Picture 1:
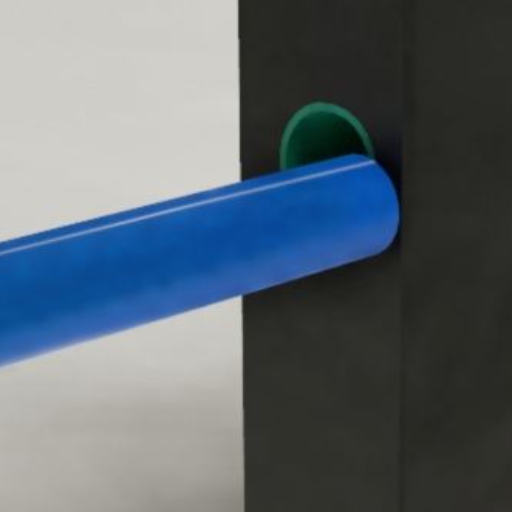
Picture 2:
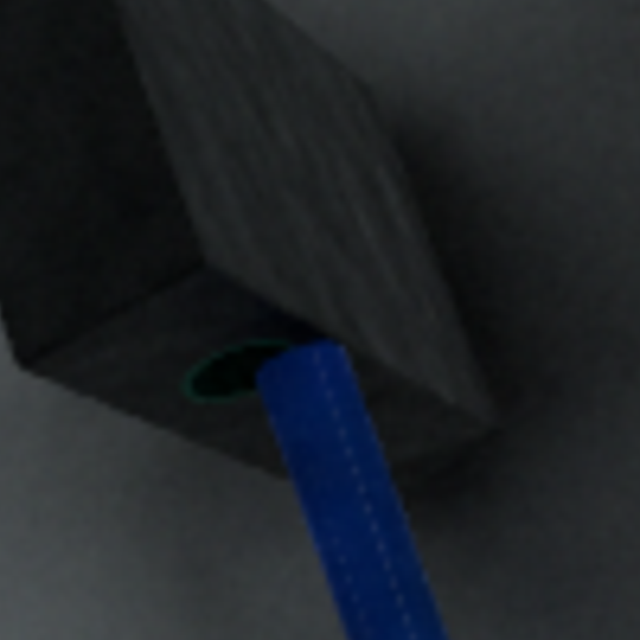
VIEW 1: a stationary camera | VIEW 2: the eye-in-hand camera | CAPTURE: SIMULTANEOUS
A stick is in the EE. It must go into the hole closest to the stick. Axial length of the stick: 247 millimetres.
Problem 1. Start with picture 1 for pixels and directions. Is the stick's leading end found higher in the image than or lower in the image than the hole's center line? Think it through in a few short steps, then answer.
Leading end at (360, 204), hole at (327, 166)
Gap along the axis ≈ 0.8 mm
Pushed straight in, it lands at (368, 203)
Its miss has a component of 43.0 px down in the image
Scale that way ≈ 12.83 px/mm
Offset = 43.0 / 12.83 = 3.4 mm
So: Lower
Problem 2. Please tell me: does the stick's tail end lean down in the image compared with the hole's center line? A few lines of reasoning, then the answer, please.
Leading end at (360, 204)
30 mm back along its center line: (51, 292)
If it were straight, that would be at (54, 262)
The difference has a component of 29.0 px down in the image
At about 15.12 px/mm, that's 29.0 / 15.12 = 1.9 mm
Its tail end leans asin(1.9 / 30) = 4° that way, so its leading end points up in the image
So: Yes
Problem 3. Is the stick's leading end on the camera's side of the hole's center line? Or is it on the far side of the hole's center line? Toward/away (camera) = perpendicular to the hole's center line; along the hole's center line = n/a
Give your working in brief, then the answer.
Picture 1: leading end at (360, 204), hole at (327, 166)
Picture 2: leading end at (300, 364), hole at (241, 371)
Let g be the gap along the axis, d the offset away from picture 1's camera, and s the offset downward in picture 1
s ≈ 3.4 mm
In picture 1 it looks -2.1 mm out along the axis: 0.7 g + 0.72 d - 0.01 s = -2.1
In picture 2 it looks 5.0 mm across the axis (right is positive): -0.8 d + 0.59 s = 5.0
Solving: g = 0.9 mm, d = -3.7 mm
So: Camera's side
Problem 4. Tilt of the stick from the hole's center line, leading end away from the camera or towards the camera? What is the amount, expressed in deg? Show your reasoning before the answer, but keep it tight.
If it were straight, the stick would be seen about 43° from end-on
It's seen about 46° from end-on
Its tail end leans 46 - 43 = 3° away from the camera, so its leading end points towards the camera
So: Towards, 3 degrees
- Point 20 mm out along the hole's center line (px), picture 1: (134, 198)
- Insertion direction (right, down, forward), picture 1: [0.68, -0.19, 0.70]
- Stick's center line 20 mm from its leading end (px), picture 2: (377, 576)
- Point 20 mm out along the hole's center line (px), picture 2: (314, 580)
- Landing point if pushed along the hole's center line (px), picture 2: (297, 355)
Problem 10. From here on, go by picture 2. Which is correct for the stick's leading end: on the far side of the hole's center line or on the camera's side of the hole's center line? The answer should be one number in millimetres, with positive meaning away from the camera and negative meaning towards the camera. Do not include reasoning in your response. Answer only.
0.6
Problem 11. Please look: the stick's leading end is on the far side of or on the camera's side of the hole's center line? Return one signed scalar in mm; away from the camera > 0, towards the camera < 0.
0.6
